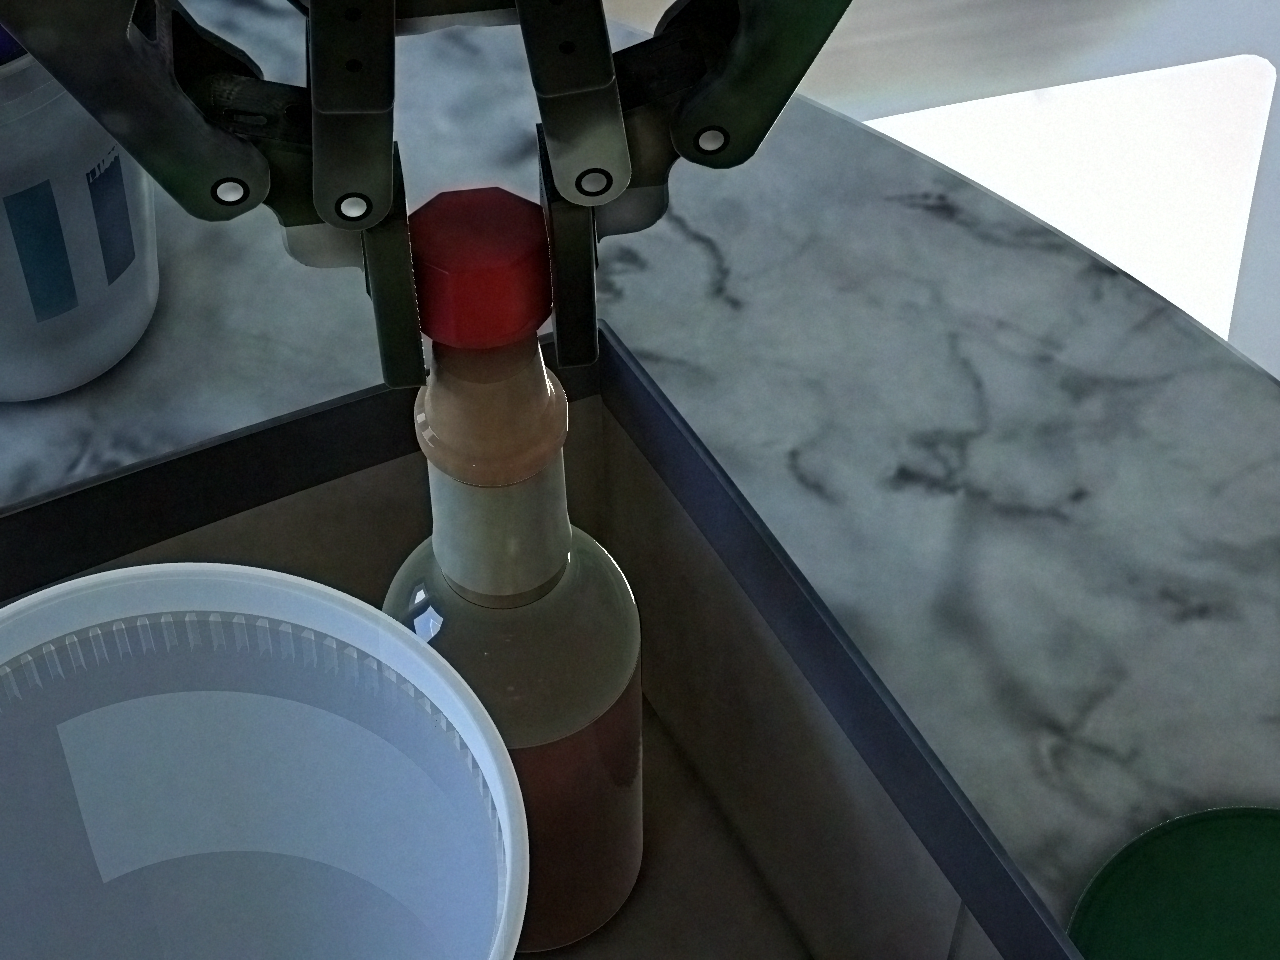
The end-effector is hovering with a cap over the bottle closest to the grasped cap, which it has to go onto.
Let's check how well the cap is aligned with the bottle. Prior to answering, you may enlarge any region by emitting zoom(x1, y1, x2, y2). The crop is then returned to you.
zoom(400, 180, 640, 420)
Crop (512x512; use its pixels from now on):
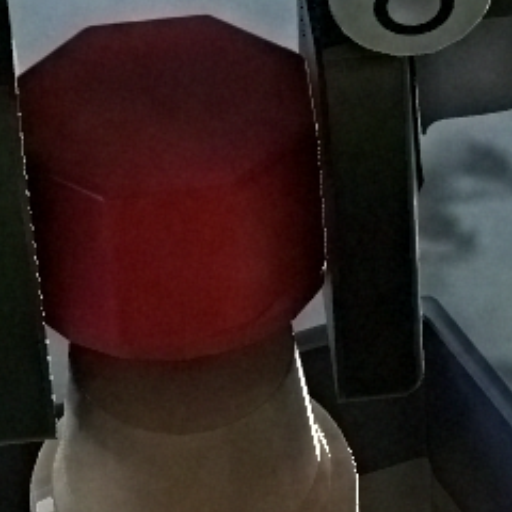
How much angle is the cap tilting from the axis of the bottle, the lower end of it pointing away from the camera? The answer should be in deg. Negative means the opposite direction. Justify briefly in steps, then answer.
If it were straight, the cap would be seen about 40° from end-on
It's seen about 53° from end-on
Its upper end leans 53 - 40 = 13° away from the camera, so its lower end points towards the camera
Answer: -13
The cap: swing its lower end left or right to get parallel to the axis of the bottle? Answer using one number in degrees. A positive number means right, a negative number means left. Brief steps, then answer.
Lower end at (174, 264)
10 mm back along its center line: (164, 158)
If it were straight, that would be at (167, 178)
The difference has a component of 1.6 px left
At about 13.31 px/mm, that's 1.6 / 13.31 = 0.1 mm
Its upper end leans asin(0.1 / 10) = 1° that way, so its lower end points right
Answer: -1
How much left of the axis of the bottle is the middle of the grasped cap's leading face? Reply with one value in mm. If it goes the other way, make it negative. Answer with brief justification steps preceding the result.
Lower end at (174, 264), bottle at (181, 345)
Gap along the axis ≈ 9.7 mm
Pushed straight on, it lands at (180, 345)
Its miss has a component of 1.3 px left
Scale that way ≈ 12.88 px/mm
Offset = 1.3 / 12.88 = 0.1 mm
Answer: 0.1
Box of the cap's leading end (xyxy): [18, 172, 329, 359]
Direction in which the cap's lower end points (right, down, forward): [0.04, 0.76, 0.65]
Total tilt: 13°
